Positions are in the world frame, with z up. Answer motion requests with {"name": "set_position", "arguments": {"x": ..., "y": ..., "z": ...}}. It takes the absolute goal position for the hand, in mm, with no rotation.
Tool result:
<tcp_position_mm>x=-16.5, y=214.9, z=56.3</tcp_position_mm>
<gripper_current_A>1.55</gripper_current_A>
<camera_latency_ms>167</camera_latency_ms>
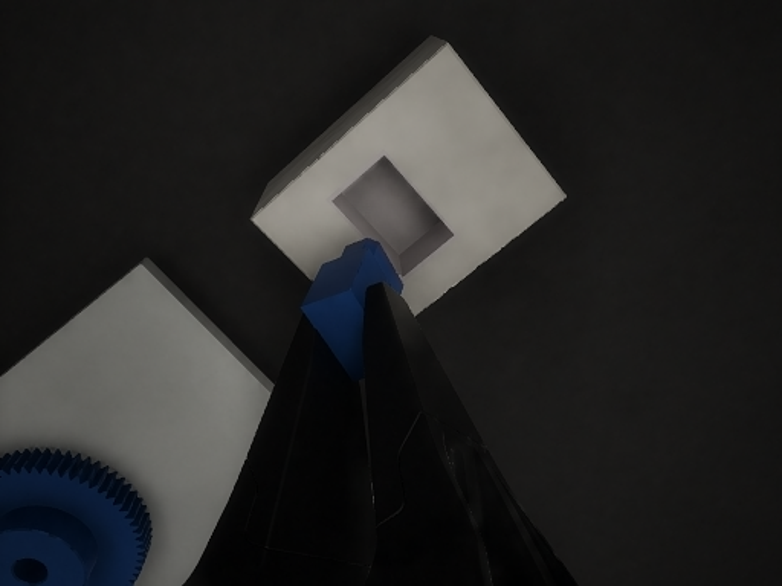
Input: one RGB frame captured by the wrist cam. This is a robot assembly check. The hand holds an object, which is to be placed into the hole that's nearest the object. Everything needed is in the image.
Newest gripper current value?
1.55 A
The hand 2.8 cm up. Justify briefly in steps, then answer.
Now at x=-16.5, y=214.9, z=56.3
Move by x=0.0, y=0.0, z=28.0
x: -16.5 + 0.0 = -16.5
y: 214.9 + 0.0 = 214.9
z: 56.3 + 28.0 = 84.3
So: {"name": "set_position", "arguments": {"x": -16.5, "y": 214.9, "z": 84.3}}
